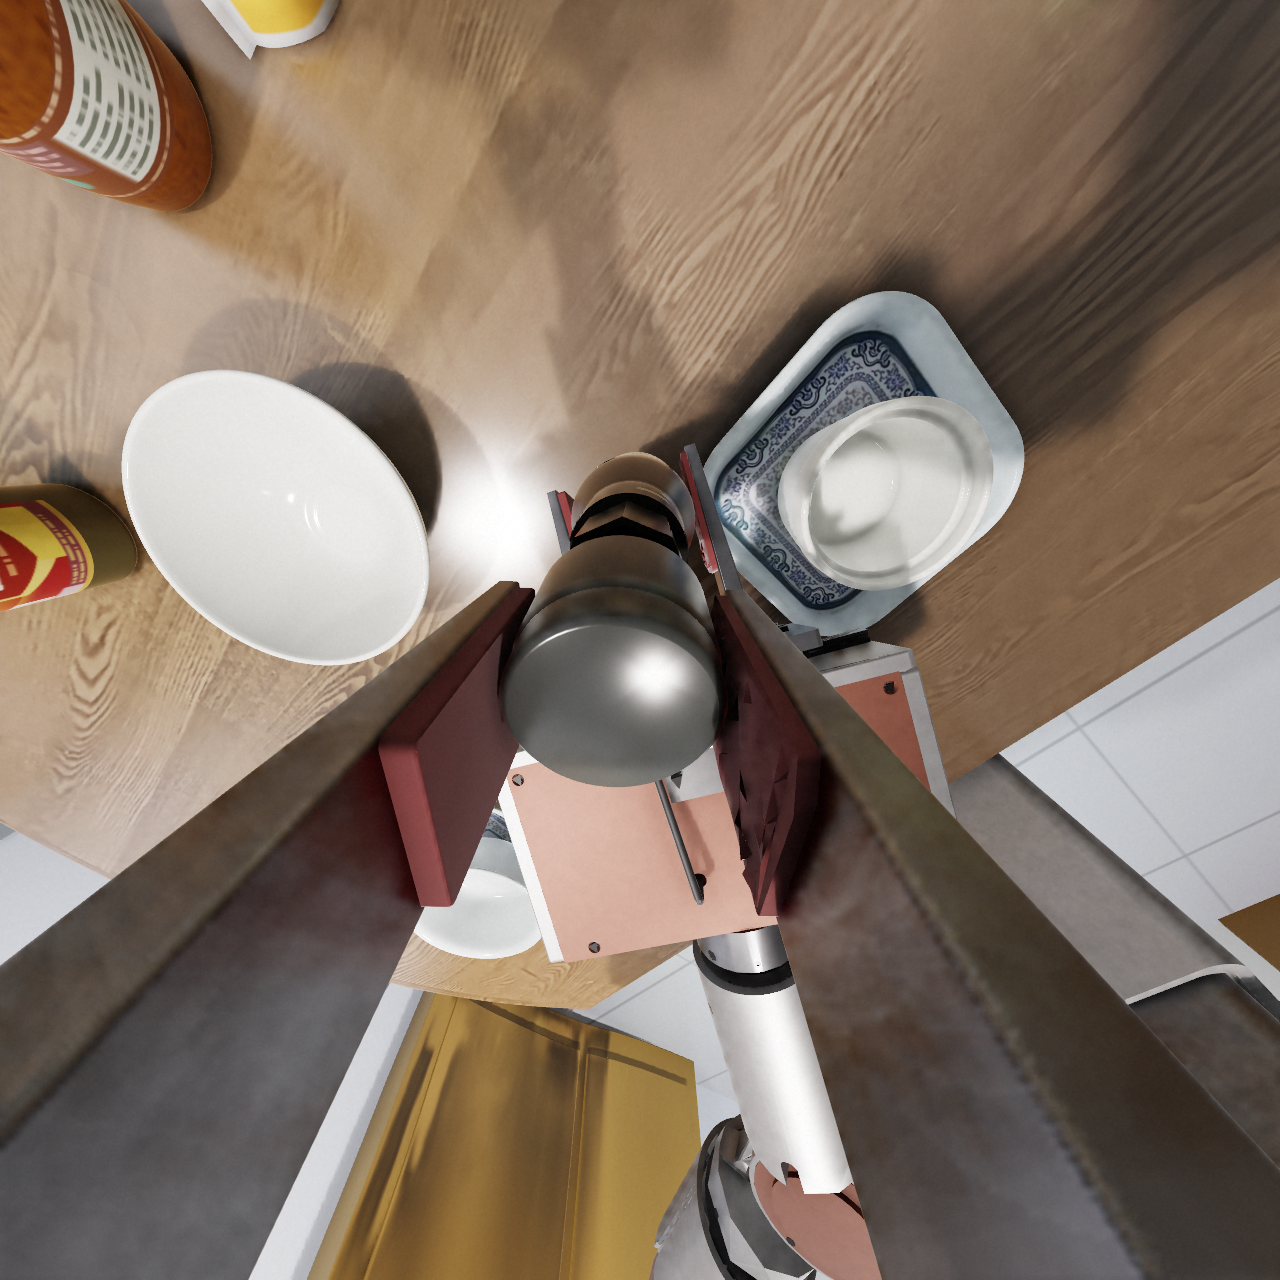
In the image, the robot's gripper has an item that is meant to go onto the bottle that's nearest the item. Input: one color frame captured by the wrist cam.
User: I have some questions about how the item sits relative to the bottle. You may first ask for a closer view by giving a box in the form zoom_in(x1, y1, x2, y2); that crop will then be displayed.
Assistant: zoom_in(380, 420, 750, 790)
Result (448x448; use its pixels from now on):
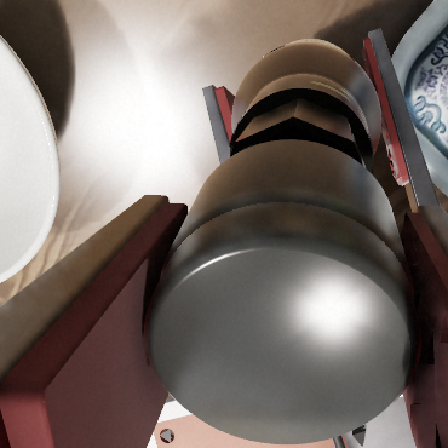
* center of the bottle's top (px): (295, 198)
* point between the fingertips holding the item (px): (291, 272)
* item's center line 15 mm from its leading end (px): (288, 296)
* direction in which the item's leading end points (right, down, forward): [0.00, -0.52, 0.85]
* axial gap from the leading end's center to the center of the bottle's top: 7 mm
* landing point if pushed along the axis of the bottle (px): (295, 224)

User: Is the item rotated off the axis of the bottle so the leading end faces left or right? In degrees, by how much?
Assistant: 1° left

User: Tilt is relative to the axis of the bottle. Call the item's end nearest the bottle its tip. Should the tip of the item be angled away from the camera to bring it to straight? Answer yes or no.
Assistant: yes

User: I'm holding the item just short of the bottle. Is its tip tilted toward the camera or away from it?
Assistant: Toward the camera.

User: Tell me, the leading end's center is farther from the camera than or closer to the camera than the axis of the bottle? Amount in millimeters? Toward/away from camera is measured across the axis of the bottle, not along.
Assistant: 4 mm farther

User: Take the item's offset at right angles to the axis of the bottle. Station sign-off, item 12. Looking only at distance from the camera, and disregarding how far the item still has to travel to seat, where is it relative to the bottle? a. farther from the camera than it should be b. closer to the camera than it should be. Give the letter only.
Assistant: a
